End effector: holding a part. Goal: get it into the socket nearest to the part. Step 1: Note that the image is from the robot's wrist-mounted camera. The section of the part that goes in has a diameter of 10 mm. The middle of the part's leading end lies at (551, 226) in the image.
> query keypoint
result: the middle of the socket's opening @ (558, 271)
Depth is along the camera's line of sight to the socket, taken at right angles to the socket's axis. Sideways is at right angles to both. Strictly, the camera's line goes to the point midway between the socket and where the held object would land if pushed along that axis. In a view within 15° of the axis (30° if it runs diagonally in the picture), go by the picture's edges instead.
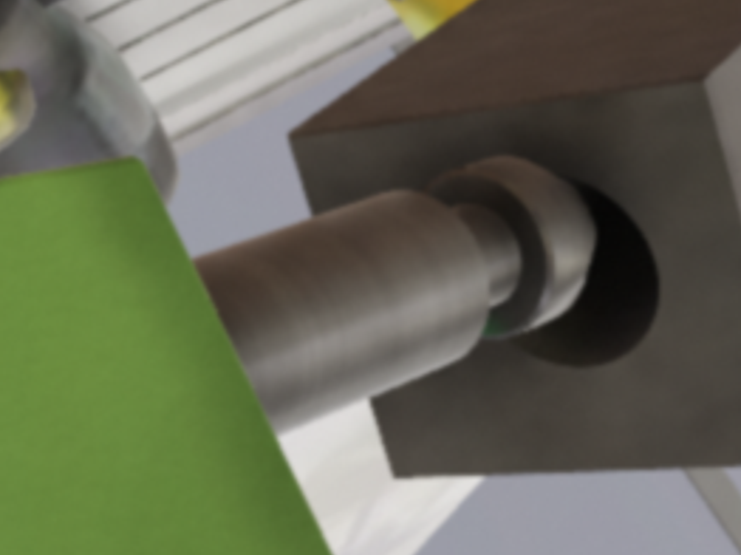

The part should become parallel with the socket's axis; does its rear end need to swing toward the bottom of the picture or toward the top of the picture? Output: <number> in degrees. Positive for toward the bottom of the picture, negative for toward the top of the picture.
12
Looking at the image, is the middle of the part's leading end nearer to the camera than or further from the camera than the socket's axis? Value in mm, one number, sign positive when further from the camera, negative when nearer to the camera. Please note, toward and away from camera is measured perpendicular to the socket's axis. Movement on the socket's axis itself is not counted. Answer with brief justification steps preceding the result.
Leading end at (551, 226), socket at (558, 271)
Gap along the axis ≈ 1.8 mm
Pushed straight in, it lands at (563, 215)
Its miss has a component of 42.9 px nearer to the camera
Scale that way ≈ 13.95 px/mm
Offset = 42.9 / 13.95 = 3.1 mm
Answer: -3.1
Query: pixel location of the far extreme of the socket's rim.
(496, 329)
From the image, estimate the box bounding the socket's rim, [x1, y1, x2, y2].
[463, 173, 659, 366]
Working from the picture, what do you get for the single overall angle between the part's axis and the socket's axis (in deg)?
12 deg
